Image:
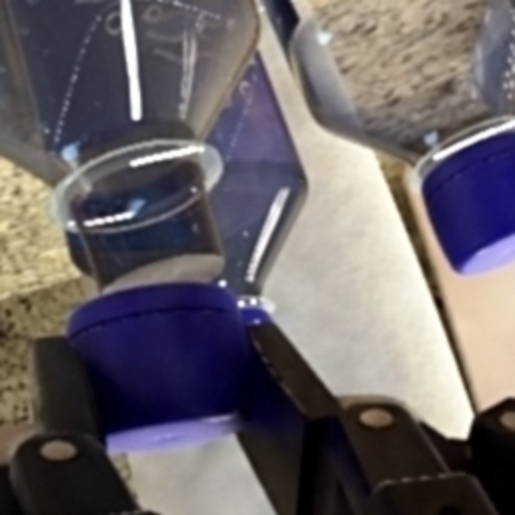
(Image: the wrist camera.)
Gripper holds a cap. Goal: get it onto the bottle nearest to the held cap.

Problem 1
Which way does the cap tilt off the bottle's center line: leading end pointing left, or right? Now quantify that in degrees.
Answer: right, 8°
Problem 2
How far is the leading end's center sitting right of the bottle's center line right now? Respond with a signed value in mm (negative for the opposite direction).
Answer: -3.4
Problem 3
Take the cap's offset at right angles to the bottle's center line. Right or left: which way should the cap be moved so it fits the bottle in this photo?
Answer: right
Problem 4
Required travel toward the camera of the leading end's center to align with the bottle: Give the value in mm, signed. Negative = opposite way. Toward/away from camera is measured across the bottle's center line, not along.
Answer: -6.2
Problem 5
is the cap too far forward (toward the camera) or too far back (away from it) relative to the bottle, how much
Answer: too far forward, 6.2 mm
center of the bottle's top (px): (163, 282)
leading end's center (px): (150, 310)
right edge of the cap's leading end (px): (236, 295)
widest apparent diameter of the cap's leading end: 174 px
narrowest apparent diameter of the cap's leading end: 50 px
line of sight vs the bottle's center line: 72°
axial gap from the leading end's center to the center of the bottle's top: 6.0 mm
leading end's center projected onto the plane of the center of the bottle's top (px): (141, 277)
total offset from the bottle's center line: 7.1 mm
